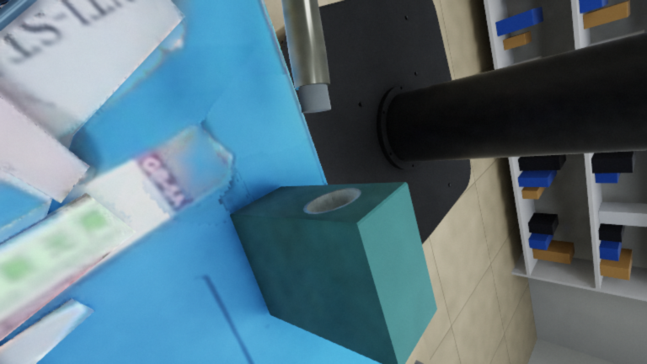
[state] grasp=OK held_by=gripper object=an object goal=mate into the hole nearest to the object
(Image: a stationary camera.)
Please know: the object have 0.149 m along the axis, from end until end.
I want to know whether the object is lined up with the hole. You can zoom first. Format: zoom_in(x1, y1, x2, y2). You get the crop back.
zoom_in(200, 0, 510, 310)
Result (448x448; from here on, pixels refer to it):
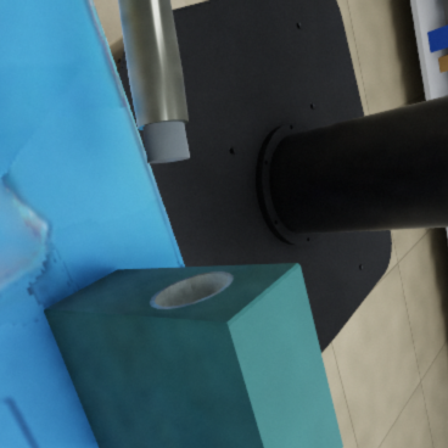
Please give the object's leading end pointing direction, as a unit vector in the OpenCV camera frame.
[0.15, 0.98, 0.12]
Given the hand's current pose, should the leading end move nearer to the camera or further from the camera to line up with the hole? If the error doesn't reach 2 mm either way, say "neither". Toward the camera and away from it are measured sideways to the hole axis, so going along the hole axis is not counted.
Further
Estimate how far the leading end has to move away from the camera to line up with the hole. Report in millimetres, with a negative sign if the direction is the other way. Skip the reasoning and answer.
3
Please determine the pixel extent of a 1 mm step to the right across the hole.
5.1
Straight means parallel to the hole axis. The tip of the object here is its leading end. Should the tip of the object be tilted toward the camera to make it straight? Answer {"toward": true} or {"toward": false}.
{"toward": false}
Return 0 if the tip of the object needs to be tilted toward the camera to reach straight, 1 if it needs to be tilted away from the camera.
1
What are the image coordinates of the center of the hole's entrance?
(191, 289)
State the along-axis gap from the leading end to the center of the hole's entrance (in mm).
25 mm
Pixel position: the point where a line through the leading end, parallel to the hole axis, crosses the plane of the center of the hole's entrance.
(207, 289)
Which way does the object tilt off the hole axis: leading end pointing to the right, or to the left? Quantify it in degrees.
Left, 8°
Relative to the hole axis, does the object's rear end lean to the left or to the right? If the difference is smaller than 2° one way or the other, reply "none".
Right
